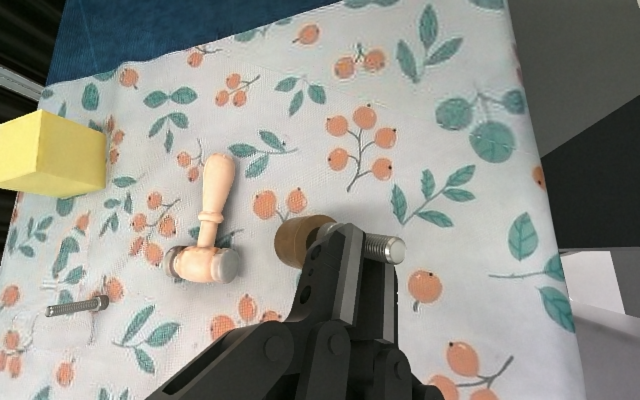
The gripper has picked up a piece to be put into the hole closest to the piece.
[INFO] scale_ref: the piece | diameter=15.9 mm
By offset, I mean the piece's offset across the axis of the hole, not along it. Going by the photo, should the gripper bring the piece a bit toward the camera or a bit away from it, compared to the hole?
A bit away from the camera, 9 mm.
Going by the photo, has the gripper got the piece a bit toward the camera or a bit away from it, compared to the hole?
A bit toward the camera, 9 mm.
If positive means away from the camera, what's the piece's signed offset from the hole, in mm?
-9 mm
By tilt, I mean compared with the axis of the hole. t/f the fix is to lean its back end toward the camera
false
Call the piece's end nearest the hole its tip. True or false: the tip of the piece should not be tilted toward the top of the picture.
True
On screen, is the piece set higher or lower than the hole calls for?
higher
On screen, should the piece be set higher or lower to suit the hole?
lower
